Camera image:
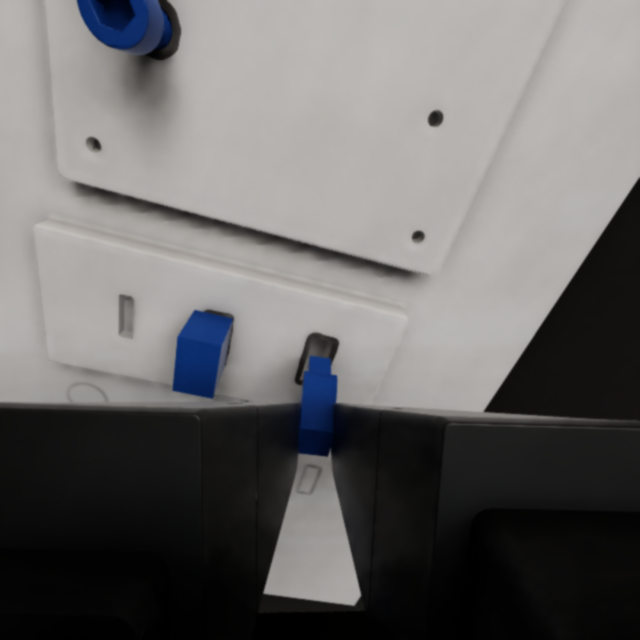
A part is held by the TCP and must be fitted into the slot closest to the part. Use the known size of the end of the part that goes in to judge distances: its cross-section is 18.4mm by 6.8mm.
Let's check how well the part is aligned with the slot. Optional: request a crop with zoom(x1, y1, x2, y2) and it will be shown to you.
zoom(230, 270, 420, 460)
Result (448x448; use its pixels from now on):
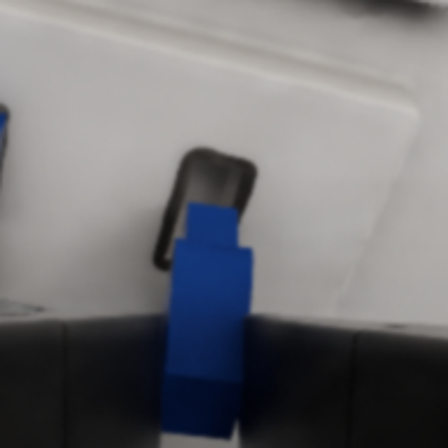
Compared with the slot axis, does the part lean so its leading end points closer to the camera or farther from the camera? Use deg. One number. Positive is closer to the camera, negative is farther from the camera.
1
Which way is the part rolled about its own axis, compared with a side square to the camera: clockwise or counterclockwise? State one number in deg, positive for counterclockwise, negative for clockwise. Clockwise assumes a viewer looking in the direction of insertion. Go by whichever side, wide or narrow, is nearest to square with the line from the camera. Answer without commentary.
-8
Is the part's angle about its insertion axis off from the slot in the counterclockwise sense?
Yes.
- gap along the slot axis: 8.7 mm
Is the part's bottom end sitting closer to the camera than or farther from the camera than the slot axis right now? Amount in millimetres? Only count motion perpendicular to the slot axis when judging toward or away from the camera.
farther, 0.6 mm
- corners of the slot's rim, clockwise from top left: (196, 158), (246, 170), (210, 271), (163, 261)
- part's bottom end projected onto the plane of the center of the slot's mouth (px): (202, 220)
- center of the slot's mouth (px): (203, 217)
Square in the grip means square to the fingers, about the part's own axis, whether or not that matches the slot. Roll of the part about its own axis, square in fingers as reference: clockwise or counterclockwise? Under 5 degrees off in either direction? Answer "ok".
clockwise
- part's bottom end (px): (201, 257)
